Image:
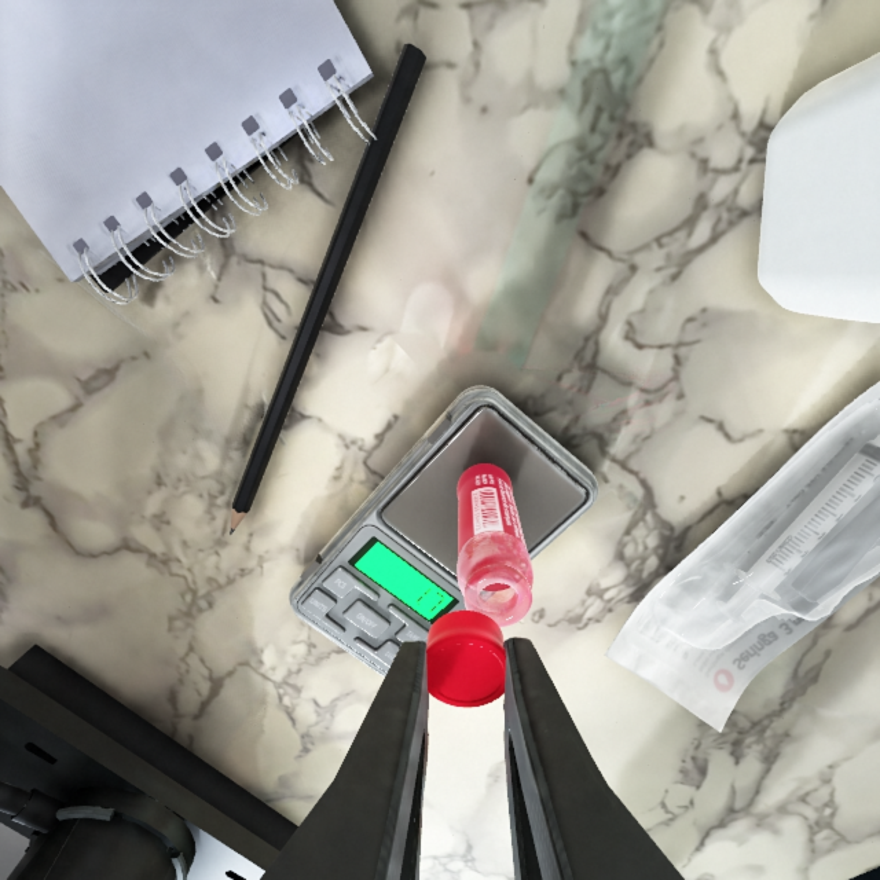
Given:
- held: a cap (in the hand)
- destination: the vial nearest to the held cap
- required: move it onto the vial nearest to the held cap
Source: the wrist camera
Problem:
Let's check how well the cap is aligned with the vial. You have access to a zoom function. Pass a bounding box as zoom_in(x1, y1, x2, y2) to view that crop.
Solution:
zoom_in(290, 510, 540, 760)
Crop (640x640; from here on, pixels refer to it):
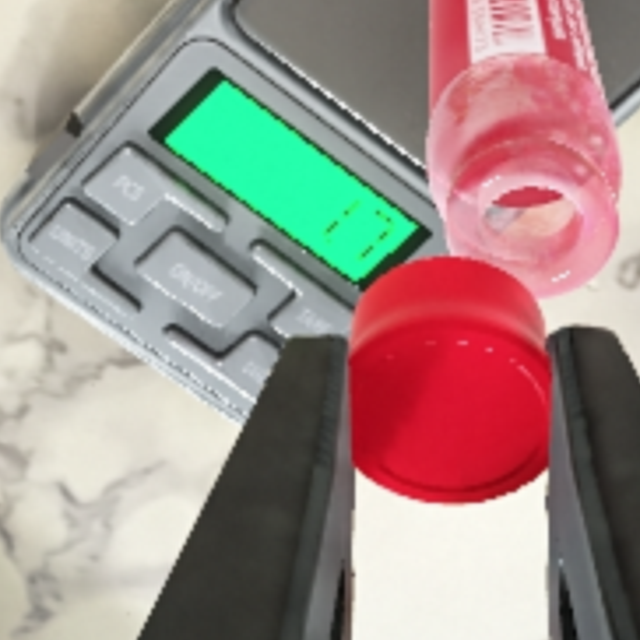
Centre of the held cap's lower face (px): (448, 332)
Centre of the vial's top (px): (532, 234)
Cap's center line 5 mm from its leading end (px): (448, 379)
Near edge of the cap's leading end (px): (441, 252)
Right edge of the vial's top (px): (621, 229)
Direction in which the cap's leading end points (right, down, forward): [0.04, -0.35, 0.94]
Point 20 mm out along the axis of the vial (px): (555, 411)
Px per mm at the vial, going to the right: 11.2
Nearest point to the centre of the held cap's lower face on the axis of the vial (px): (542, 313)
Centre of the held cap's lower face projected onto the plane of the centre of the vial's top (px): (446, 252)
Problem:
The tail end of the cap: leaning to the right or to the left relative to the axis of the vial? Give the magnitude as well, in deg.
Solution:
0 degrees
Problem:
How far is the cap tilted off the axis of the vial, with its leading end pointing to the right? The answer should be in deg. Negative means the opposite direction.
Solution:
0
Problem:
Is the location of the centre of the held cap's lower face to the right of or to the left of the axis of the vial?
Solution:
Left
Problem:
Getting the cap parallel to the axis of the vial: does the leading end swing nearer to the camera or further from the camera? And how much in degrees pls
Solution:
0 degrees
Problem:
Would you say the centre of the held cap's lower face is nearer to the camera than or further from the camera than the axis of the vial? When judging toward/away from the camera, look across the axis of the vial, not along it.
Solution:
Further
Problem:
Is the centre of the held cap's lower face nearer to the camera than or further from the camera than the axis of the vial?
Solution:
Further
